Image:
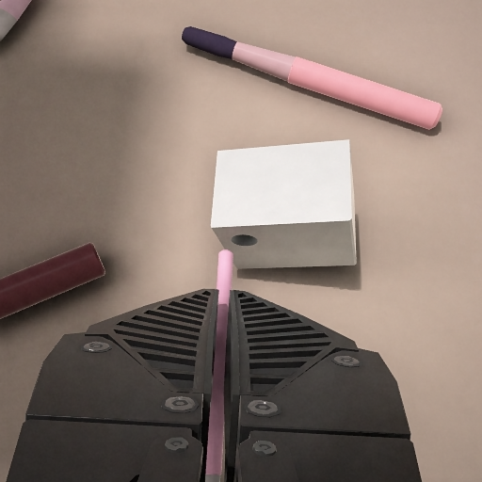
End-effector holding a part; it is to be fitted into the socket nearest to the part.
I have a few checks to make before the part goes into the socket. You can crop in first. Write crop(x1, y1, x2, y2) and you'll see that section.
crop(150, 210, 310, 370)
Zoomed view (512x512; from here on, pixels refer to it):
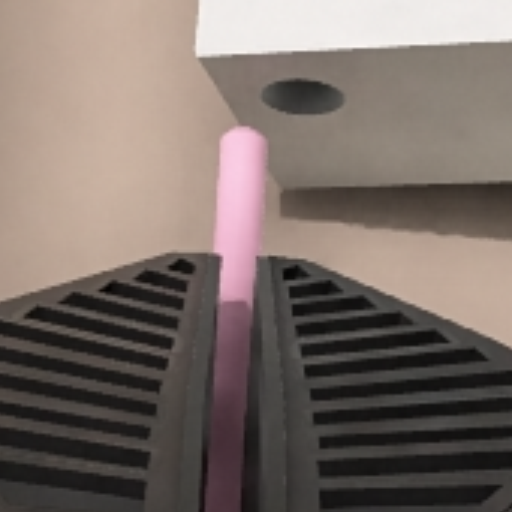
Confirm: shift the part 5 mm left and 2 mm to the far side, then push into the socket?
Not yet. That move goes the wrong way. Shift the part 5 mm right and 2 mm to the far side. Then slide it straight in.
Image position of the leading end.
(244, 133)
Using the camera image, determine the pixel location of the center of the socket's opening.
(302, 97)
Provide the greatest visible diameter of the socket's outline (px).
85
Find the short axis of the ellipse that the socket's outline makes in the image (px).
35
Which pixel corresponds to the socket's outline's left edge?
(259, 94)
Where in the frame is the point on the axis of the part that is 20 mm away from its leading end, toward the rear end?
(232, 335)
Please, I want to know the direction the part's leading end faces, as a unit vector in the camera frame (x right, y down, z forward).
[0.04, -0.91, 0.42]
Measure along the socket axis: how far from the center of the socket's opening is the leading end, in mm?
5 mm
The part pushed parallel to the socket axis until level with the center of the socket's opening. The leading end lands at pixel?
(248, 83)
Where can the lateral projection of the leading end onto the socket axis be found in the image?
(299, 146)
